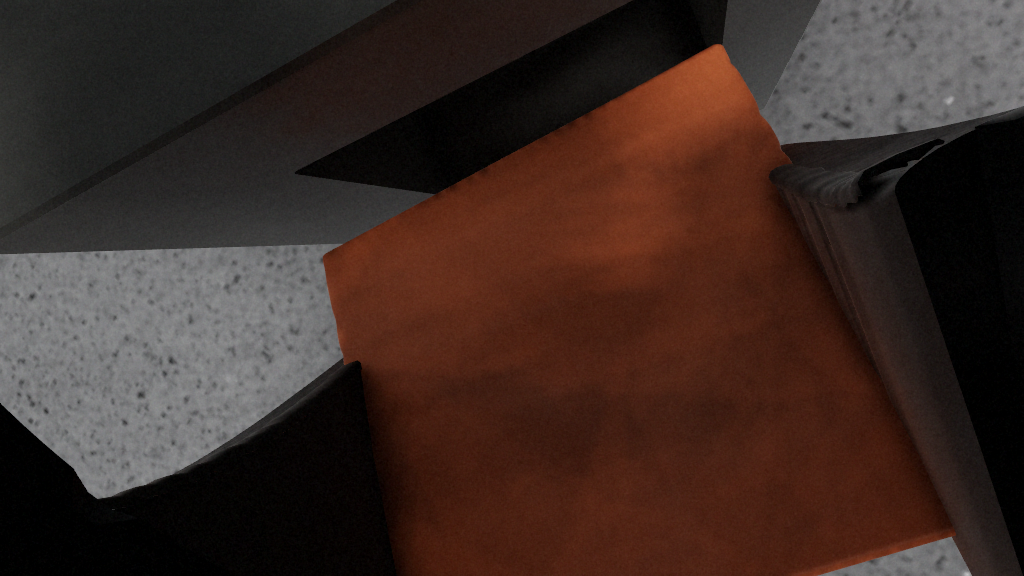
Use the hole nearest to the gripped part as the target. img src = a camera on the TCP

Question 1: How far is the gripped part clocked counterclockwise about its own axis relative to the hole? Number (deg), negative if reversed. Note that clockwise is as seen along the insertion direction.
-0.8

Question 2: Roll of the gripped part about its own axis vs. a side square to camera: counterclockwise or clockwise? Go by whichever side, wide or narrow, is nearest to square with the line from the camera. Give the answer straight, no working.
counterclockwise

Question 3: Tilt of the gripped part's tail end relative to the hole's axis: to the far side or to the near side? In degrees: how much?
21.4 deg to the near side

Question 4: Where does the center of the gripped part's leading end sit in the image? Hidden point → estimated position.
[568, 231]

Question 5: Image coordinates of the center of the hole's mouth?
[543, 116]

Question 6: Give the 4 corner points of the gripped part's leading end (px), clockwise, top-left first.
[317, 254], [720, 36], [749, 214], [489, 332]

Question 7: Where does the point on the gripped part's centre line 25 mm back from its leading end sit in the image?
[619, 360]

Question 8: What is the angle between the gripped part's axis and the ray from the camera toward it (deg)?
64.3

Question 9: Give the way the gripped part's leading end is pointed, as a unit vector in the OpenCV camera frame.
[-0.29, -0.87, 0.38]

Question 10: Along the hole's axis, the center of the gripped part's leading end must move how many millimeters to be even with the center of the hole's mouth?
20.8 mm

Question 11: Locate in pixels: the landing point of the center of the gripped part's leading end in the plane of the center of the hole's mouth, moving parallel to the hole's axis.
[527, 122]

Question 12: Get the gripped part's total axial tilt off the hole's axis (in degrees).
21.4
